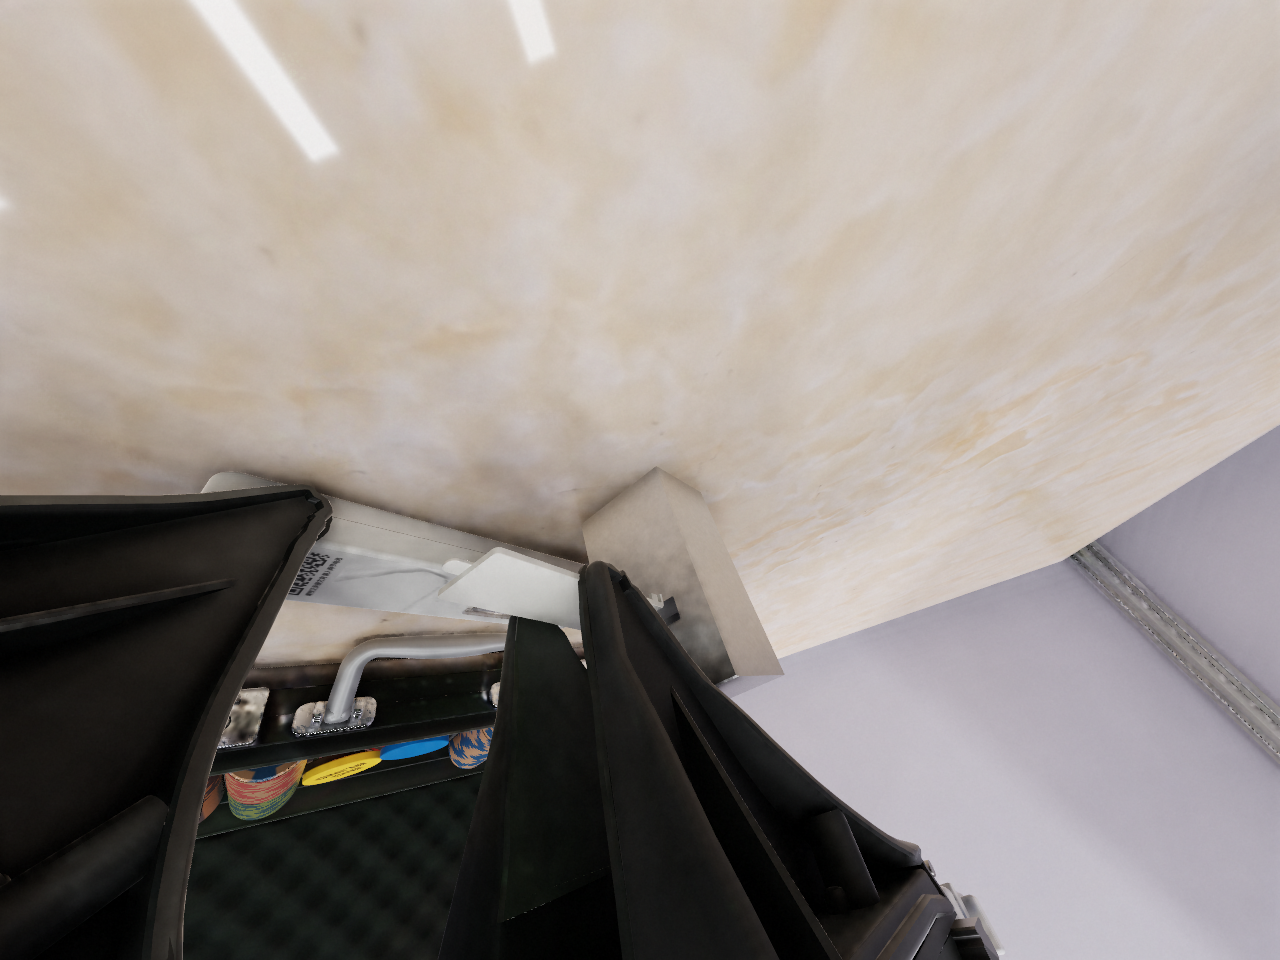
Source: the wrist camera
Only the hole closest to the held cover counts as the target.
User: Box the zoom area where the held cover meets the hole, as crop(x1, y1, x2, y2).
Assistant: crop(400, 420, 830, 850)
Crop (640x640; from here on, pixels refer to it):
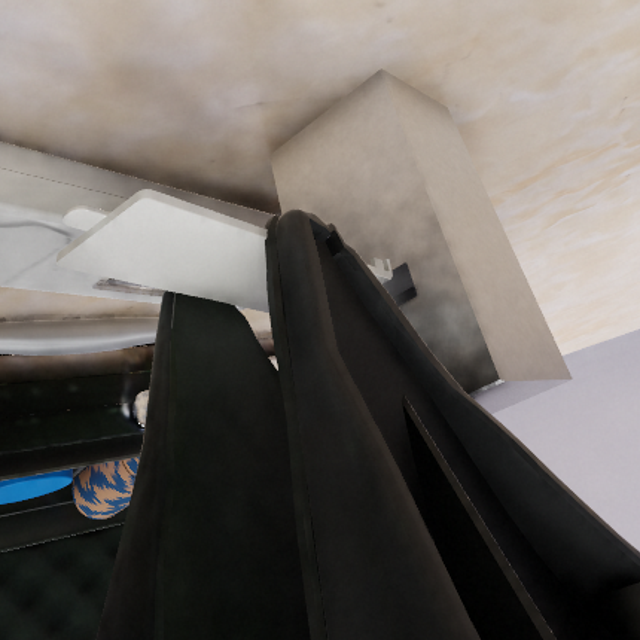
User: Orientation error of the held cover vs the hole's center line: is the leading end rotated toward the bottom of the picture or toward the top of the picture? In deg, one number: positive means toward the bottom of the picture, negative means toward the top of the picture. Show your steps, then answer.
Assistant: Leading end at (350, 292)
50 mm back along its center line: (157, 236)
If it were straight, that would be at (152, 263)
The difference has a component of 28.0 px toward the top of the picture
At about 6.4 px/mm, that's 28.0 / 6.4 = 4.4 mm
Its rear end leans asin(4.4 / 50) = 5° that way, so its leading end points toward the bottom of the picture
So: 5
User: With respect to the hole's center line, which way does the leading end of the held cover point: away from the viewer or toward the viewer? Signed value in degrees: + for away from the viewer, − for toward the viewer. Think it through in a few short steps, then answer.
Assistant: If it were straight, the held cover would be seen about 40° from end-on
It's seen about 42° from end-on
Its rear end leans 42 - 40 = 2° away from the viewer, so its leading end points toward the viewer
So: -2
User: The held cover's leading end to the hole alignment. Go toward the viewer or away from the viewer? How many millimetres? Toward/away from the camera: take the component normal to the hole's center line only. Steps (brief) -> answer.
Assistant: Leading end at (350, 292), hole at (367, 304)
Gap along the axis ≈ 9.6 mm
Pushed straight in, it lands at (376, 296)
Its miss has a component of 8.2 px toward the viewer
Scale that way ≈ 3.36 px/mm
Offset = 8.2 / 3.36 = 2.4 mm
So: 2.4 mm away
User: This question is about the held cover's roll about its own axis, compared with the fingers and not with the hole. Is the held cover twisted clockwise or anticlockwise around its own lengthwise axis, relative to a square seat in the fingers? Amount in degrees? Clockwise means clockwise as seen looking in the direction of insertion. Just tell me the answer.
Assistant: 1 deg clockwise
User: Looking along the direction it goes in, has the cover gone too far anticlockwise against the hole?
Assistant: No
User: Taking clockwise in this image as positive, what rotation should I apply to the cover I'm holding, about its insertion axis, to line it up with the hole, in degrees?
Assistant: -2°
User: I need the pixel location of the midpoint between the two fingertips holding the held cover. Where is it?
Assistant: (283, 267)
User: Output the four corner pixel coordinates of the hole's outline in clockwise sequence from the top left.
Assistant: (322, 311), (406, 261), (417, 295), (330, 344)
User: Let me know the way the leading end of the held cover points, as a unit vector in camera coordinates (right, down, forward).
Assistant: [0.63, 0.41, 0.66]
